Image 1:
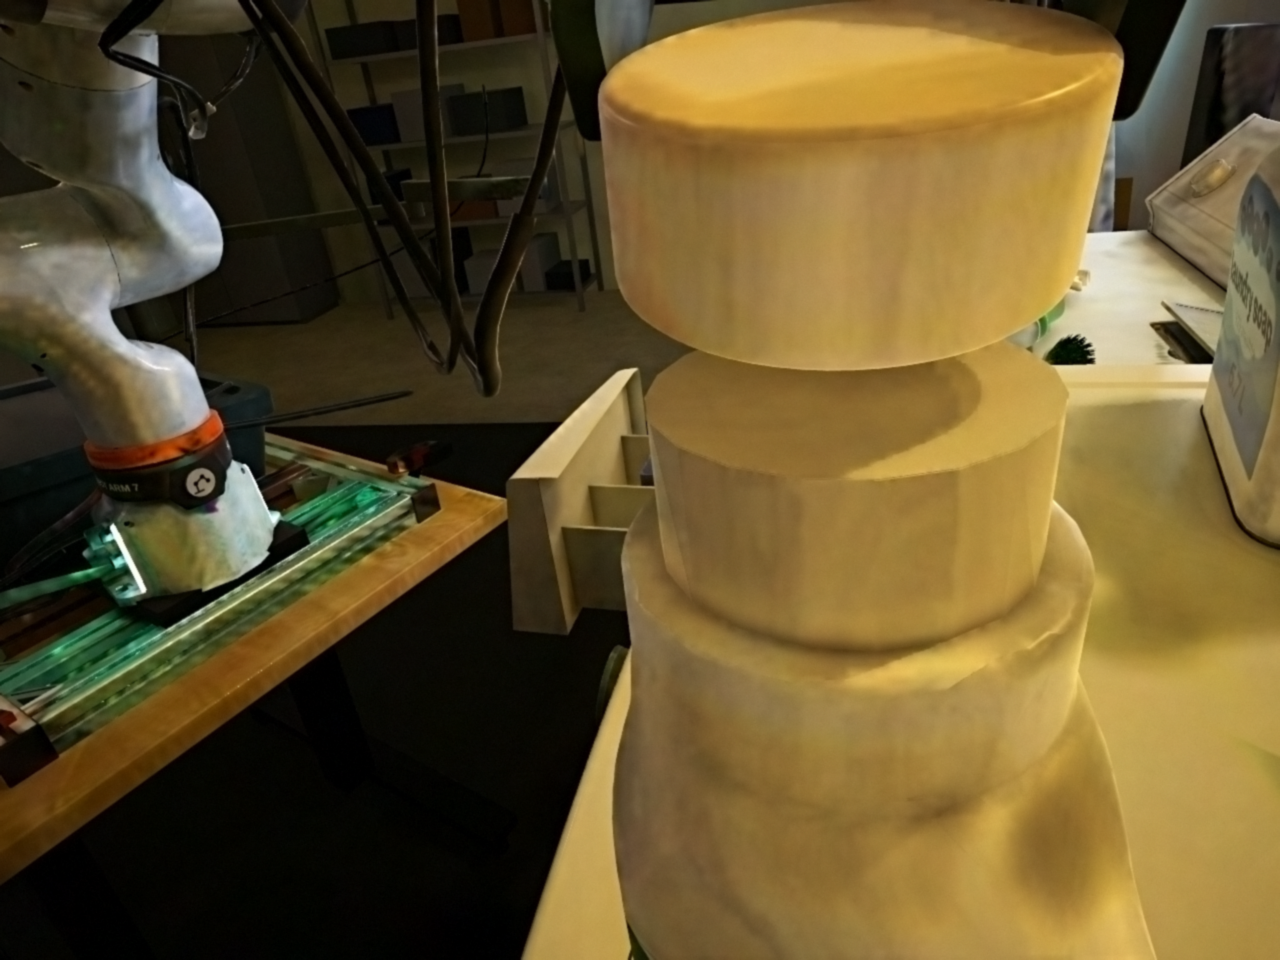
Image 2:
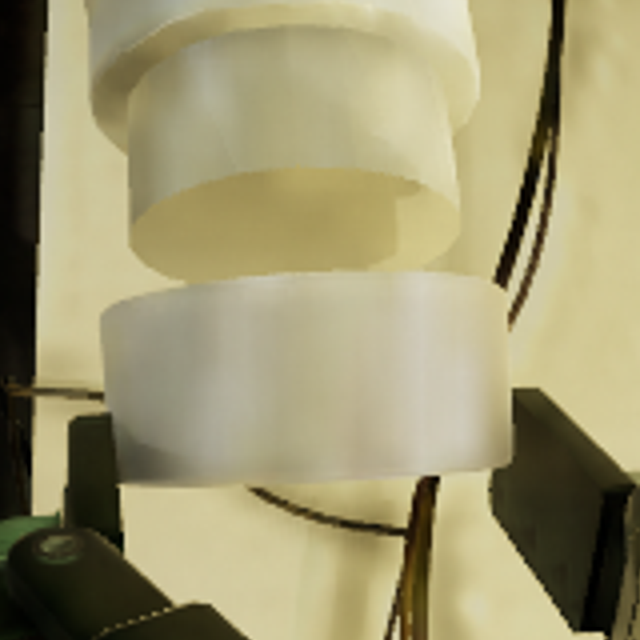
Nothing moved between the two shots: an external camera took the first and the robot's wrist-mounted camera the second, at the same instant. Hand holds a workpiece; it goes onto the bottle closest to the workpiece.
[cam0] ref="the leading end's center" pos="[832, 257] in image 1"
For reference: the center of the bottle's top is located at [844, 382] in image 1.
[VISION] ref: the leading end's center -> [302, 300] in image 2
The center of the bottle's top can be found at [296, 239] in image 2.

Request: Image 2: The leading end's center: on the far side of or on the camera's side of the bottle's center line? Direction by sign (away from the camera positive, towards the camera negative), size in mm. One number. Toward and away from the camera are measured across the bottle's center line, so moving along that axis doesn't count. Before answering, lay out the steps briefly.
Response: Image 2: leading end at [302, 300], bottle at [296, 239]
Image 1: leading end at [832, 257], bottle at [844, 382]
Let g be the gap along the axis, d the offset away from image 2's camera, and s the offset to the right in image 2
s ≈ 0.2 mm
In image 2 it looks 9.3 mm out along the axis: 0.93 g + 0.37 d = 9.3
In image 1 it looks 17.6 mm out along the axis: 0.92 g - 0.37 d + 0.07 s = 17.6
Solving: g = 14.5 mm, d = -11.4 mm
=> -11.4

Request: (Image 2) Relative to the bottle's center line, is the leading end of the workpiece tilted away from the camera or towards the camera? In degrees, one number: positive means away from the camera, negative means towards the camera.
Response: -12
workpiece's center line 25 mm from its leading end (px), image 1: [842, 64]
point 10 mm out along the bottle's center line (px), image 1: [845, 312]
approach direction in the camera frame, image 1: [0.11, 0.87, 0.47]
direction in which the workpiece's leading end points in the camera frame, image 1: [0.11, 0.76, 0.64]
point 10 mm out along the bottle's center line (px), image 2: [300, 296]
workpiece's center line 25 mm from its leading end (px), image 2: [311, 465]
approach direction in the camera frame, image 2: [-0.01, -0.97, 0.24]
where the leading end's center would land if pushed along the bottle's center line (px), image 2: [296, 212]
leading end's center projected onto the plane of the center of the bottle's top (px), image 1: [832, 354]
